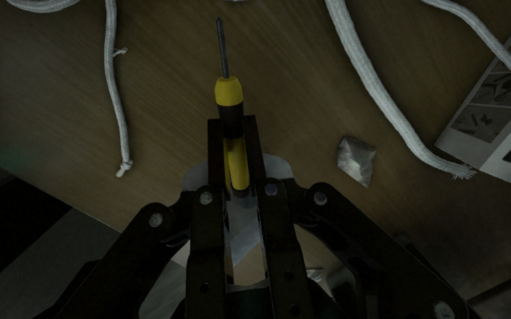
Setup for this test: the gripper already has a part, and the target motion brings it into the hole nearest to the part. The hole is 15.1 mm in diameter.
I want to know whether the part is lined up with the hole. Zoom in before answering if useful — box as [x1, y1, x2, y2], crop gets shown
[200, 120, 310, 230]
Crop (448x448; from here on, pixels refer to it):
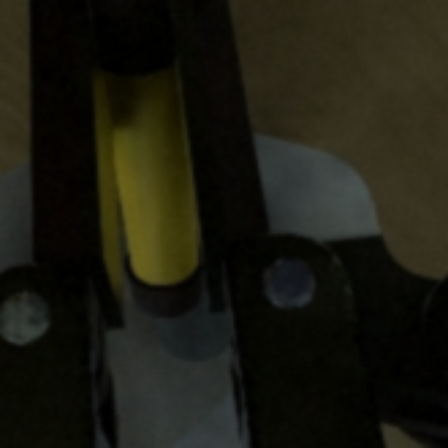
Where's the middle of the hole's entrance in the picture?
(198, 321)
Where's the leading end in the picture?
(169, 297)
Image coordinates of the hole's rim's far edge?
(188, 286)
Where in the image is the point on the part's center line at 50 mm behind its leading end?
(137, 49)
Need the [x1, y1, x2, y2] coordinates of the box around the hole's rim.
[156, 285, 240, 361]
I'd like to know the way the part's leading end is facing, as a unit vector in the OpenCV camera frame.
[0.05, 0.78, 0.63]
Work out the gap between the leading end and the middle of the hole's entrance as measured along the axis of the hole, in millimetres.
7.2 mm
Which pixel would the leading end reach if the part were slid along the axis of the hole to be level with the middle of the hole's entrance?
(176, 317)
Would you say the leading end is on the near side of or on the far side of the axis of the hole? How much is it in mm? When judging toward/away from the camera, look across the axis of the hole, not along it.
Far side, 2.2 mm
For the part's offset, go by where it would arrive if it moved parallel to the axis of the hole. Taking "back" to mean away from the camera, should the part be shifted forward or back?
forward
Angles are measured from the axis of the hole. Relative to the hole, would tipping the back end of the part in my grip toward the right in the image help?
No
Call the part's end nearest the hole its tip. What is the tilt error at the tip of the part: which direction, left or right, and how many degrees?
Left, 6.2°
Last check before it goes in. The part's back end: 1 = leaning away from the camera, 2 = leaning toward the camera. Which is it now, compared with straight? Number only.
1
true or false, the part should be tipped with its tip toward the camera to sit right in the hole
false
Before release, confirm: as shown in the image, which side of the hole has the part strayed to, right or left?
Left
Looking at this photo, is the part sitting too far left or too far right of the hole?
It's sitting too far left.
